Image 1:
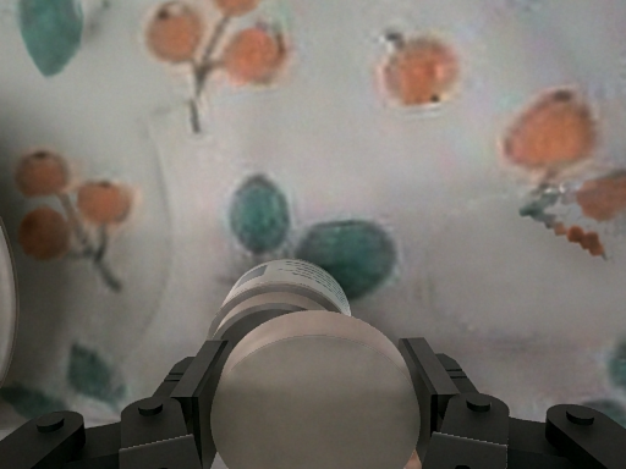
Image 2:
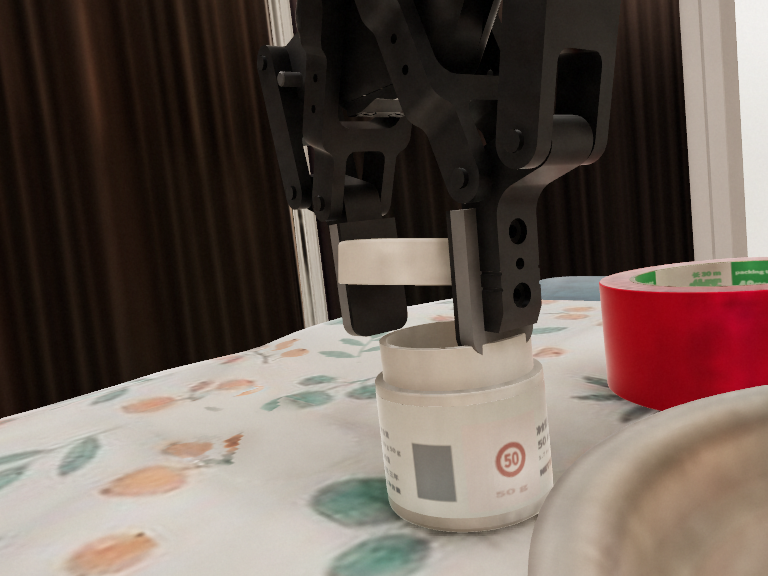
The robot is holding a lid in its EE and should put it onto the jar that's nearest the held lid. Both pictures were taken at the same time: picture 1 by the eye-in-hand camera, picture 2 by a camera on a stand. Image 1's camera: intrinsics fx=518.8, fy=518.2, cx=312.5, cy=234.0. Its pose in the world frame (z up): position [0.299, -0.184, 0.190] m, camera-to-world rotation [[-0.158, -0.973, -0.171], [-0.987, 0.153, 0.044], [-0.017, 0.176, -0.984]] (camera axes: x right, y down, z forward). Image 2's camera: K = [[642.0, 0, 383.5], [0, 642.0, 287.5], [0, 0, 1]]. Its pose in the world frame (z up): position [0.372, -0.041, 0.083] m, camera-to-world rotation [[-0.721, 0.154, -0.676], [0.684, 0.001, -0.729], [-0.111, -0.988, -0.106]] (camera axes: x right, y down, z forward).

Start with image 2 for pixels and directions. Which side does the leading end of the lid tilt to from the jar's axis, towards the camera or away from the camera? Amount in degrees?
5° towards

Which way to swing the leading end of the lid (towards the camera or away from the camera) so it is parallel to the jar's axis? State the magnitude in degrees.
5° away

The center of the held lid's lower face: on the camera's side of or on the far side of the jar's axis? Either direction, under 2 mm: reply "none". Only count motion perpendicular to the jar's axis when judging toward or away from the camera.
far side

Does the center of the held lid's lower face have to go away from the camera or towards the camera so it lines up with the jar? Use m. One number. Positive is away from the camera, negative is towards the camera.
-0.009

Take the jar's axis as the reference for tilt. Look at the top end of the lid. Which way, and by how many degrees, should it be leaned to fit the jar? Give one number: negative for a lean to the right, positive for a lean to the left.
+6°

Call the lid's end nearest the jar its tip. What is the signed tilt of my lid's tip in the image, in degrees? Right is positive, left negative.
-6°

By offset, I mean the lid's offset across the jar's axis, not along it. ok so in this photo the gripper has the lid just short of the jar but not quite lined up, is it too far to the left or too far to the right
too far to the left

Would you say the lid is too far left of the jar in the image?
Yes
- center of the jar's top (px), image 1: x=277, y=373
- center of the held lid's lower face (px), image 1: x=315, y=397
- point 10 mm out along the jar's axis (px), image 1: x=273, y=389
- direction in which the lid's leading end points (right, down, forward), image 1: [0.01, -0.31, 0.95]
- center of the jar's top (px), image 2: x=453, y=332
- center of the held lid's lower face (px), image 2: x=424, y=283
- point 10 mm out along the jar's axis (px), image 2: x=450, y=297
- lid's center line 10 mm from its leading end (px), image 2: x=424, y=249
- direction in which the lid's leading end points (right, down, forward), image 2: [0.00, 1.00, 0.02]
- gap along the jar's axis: 0.014 m
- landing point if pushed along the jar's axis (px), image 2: x=428, y=329
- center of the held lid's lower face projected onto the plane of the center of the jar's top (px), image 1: x=316, y=373
